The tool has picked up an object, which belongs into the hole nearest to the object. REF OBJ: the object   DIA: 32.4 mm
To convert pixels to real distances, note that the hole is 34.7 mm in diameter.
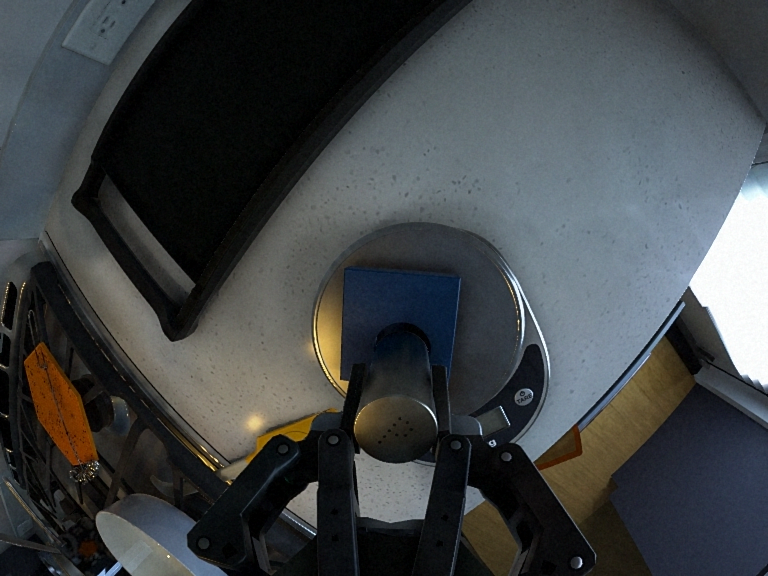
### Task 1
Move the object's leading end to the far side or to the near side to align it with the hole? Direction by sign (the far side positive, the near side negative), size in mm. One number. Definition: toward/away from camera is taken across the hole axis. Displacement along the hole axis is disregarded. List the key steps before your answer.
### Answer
Leading end at (401, 356), hole at (401, 350)
Gap along the axis ≈ 4.5 mm
Pushed straight in, it lands at (401, 354)
Its miss has a component of 3.9 px to the far side
Scale that way ≈ 1.56 px/mm
Offset = 3.9 / 1.56 = 2.5 mm
=> -2.5
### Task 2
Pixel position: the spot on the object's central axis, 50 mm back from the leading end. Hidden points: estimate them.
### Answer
(398, 394)
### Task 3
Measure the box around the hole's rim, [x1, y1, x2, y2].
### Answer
[373, 322, 430, 376]
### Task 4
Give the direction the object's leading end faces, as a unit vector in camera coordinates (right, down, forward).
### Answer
[0.07, -0.16, 0.98]
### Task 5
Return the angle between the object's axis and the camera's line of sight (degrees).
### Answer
21°
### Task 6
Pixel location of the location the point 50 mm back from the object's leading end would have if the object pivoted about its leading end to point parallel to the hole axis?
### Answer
(392, 393)
